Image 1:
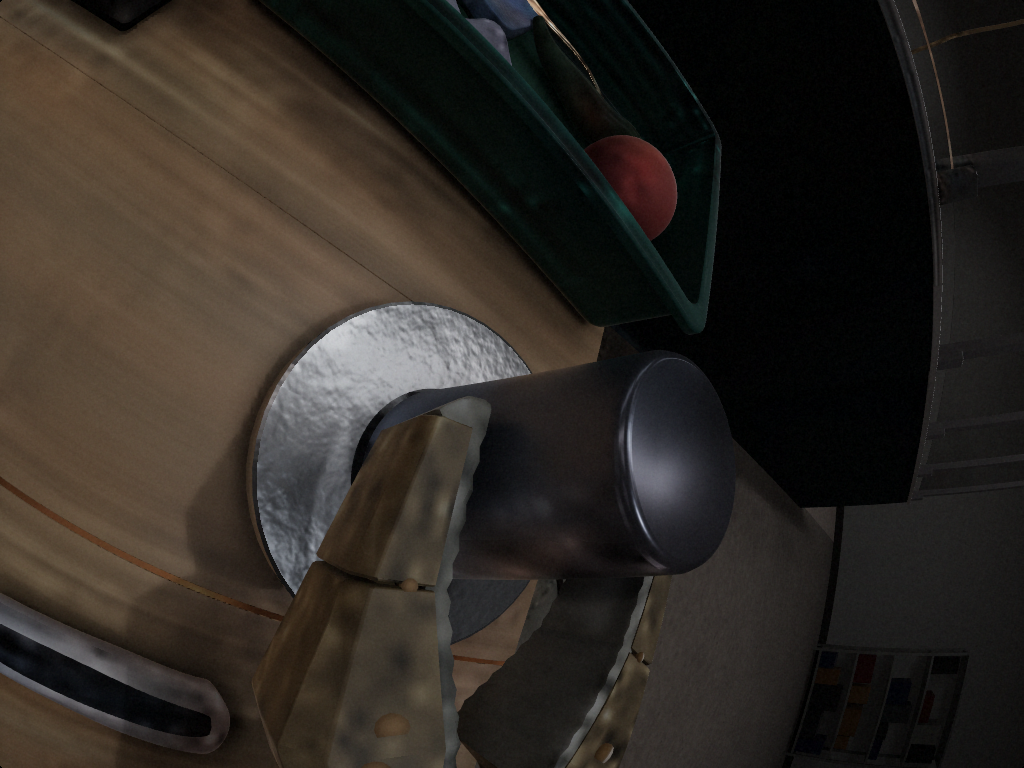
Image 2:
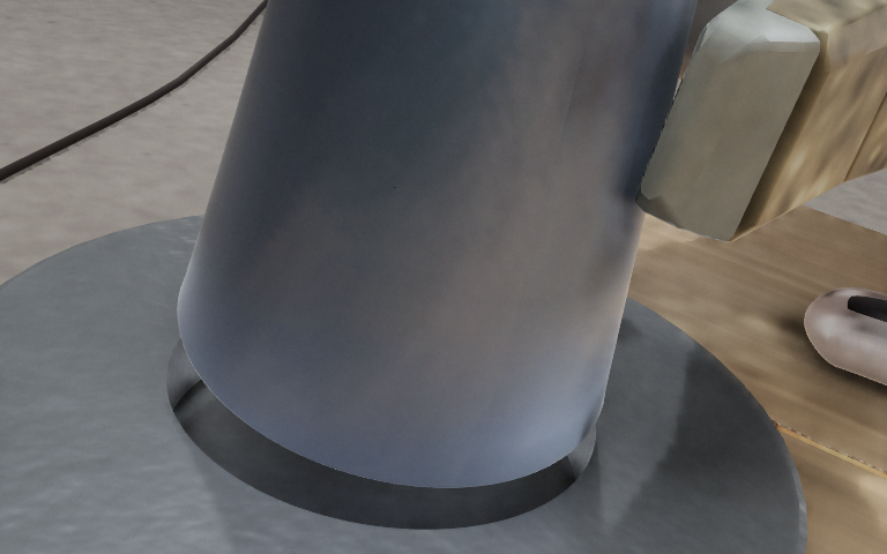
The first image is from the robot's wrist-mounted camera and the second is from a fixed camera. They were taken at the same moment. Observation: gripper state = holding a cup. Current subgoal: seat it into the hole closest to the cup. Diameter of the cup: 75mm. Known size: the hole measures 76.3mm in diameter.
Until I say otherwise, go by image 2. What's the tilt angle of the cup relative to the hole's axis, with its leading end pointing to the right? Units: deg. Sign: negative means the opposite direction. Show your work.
Leading end at (397, 331)
50 mm back along its center line: (468, 67)
If it were straight, that would be at (447, 51)
The difference has a component of 23.0 px to the right
At about 6.64 px/mm, that's 23.0 / 6.64 = 3.5 mm
Its back end leans asin(3.5 / 50) = 4° that way, so its leading end points to the left
=> -4
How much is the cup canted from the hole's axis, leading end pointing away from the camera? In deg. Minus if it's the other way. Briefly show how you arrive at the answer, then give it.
If it were straight, the cup would be seen about 60° from end-on
It's seen about 54° from end-on
Its back end leans 60 - 54 = 6° nearer to the camera, so its leading end points further from the camera
=> 6
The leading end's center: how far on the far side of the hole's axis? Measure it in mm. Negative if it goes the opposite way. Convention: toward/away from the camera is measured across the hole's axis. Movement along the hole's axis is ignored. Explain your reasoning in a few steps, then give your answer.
Image 2: leading end at (397, 331), hole at (386, 384)
Image 1: leading end at (452, 483), hole at (438, 481)
Let g be the gap along the axis, d the offset away from image 2's camera, and s the offset to the right in image 2
s ≈ 0.2 mm
In image 2 it looks 9.3 mm out along the axis: 0.84 g + 0.54 d = 9.3
In image 1 it looks 0.3 mm across the axis (down is positive): 0.97 d + 0.25 s = 0.3
Solving: g = 10.9 mm, d = 0.3 mm
=> 0.3
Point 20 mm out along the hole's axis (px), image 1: (466, 484)
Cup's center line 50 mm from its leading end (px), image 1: (534, 477)
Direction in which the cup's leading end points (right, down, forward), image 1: [-0.60, 0.22, 0.77]
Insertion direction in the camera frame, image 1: [-0.66, 0.11, 0.74]
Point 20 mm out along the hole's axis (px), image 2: (404, 286)
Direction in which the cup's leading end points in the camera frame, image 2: [-0.24, 0.81, 0.54]
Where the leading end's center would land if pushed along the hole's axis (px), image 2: (387, 383)
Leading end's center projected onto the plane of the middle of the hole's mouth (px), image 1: (437, 481)
